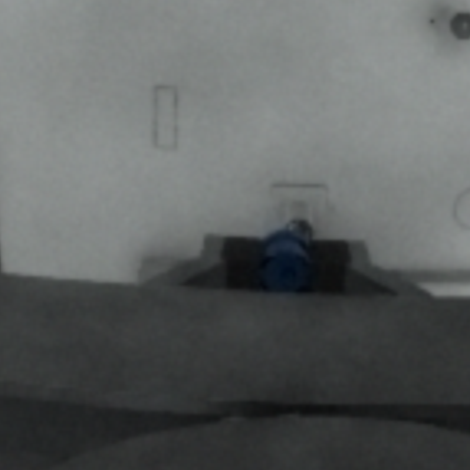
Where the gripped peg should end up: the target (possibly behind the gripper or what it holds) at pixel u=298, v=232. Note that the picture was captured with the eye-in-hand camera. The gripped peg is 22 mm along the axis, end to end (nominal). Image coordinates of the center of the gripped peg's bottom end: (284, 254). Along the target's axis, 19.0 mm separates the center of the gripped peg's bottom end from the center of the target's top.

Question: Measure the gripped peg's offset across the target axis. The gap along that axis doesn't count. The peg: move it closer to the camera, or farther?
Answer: Farther
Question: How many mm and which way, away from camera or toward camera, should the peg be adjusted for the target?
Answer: 2.2 mm away from the camera.
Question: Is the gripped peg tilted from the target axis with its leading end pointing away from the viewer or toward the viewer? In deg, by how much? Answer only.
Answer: away, 5 degrees
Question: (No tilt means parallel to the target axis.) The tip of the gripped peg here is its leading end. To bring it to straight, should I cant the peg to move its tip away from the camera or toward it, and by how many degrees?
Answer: Tip toward the camera, 5°
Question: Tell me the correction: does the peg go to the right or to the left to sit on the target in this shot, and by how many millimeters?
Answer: To the right, 4.2 millimeters
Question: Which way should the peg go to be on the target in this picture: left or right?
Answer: right
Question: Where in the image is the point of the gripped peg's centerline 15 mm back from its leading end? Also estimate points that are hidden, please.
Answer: (285, 275)
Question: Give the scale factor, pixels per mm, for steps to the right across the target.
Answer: 3.4
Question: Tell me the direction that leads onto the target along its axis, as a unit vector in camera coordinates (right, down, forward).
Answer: [-0.02, -0.28, 0.96]
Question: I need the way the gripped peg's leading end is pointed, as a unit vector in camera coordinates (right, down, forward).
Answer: [-0.04, -0.20, 0.98]
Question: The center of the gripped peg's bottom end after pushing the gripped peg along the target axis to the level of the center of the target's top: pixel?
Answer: (284, 226)
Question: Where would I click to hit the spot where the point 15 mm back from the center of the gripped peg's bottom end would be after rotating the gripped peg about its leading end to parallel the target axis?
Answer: (283, 280)
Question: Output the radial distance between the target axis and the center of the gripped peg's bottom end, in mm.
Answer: 4.8 mm
